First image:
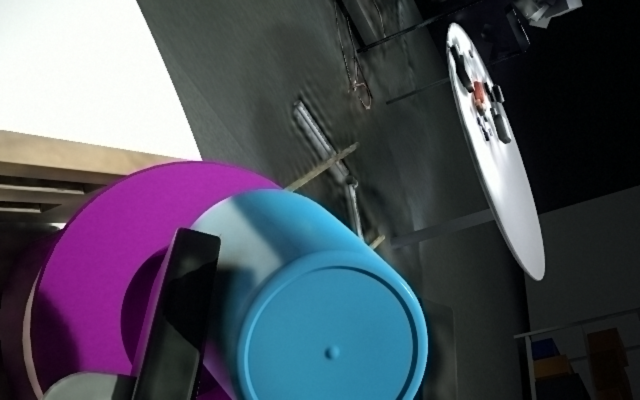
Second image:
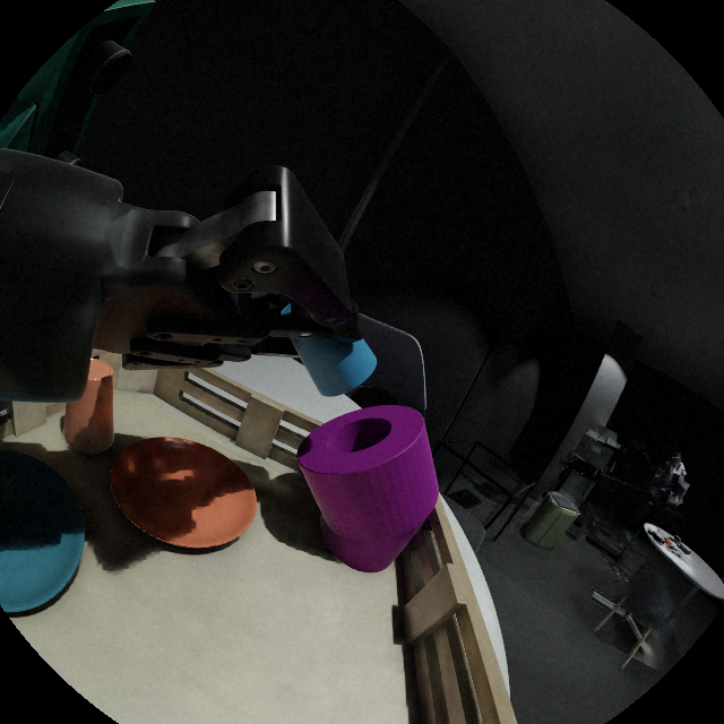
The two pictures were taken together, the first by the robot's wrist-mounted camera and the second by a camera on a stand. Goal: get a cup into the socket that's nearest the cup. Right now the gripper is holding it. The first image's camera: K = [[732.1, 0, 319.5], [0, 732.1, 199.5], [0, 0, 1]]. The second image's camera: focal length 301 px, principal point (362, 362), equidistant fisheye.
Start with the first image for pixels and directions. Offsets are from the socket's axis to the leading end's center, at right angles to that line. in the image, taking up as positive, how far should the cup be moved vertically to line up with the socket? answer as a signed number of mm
-4.5 mm
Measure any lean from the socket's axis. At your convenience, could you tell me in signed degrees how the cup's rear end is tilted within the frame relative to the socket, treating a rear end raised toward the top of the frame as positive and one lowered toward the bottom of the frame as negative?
-14°
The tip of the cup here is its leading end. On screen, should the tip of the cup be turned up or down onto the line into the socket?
down
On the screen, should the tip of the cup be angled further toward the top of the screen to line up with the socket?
No
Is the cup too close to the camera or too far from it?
Too far
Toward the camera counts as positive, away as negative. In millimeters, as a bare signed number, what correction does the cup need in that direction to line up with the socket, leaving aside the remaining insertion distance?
4.1
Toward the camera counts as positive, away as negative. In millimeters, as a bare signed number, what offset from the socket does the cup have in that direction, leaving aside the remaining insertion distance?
-4.1
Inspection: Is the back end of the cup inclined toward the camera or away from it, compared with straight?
The back end is inclined 12° toward the camera.
